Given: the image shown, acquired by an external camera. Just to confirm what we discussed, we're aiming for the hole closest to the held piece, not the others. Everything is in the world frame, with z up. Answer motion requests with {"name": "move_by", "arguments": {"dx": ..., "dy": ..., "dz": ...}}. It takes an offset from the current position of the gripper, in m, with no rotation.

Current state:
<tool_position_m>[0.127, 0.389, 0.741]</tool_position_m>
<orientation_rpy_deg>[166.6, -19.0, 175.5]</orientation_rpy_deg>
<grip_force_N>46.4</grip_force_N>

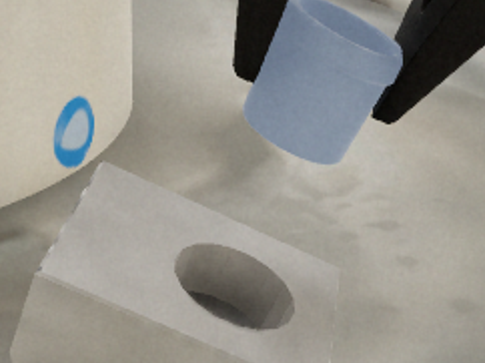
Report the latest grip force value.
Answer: 46.4 N
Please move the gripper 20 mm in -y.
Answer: {"name": "move_by", "arguments": {"dx": 0.000, "dy": -0.020, "dz": 0.000}}
